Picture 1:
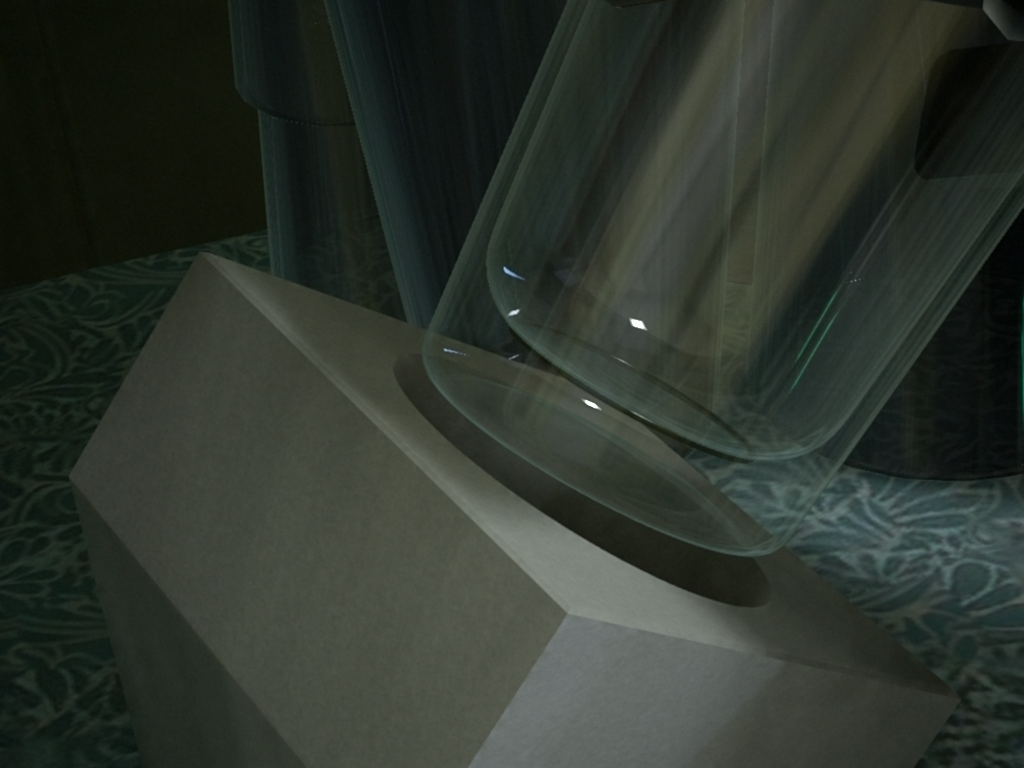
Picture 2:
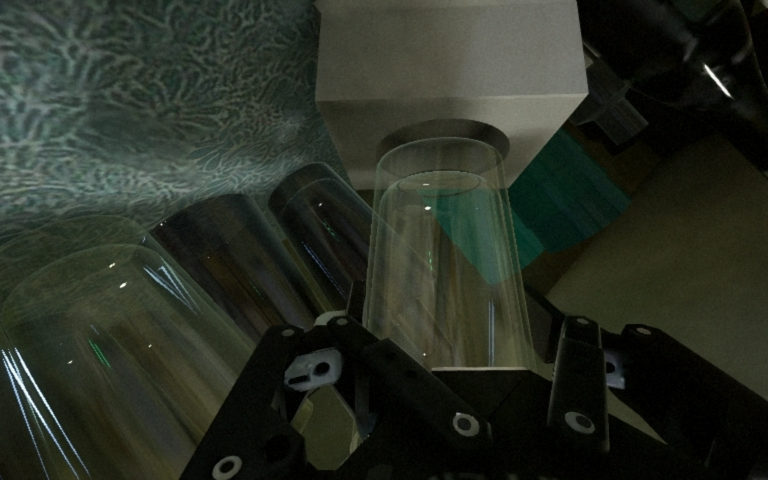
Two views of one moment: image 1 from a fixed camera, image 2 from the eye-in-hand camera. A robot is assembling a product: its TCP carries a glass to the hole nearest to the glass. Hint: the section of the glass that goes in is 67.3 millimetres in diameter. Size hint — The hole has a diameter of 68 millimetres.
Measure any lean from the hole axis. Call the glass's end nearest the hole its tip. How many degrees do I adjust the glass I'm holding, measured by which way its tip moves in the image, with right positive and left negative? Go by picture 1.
-4°

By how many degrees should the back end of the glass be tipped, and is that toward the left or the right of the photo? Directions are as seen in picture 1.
4°, toward the right.

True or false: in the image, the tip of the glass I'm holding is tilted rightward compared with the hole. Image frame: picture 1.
True

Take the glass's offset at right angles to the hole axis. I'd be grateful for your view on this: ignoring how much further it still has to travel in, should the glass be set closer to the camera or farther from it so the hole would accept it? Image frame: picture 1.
closer
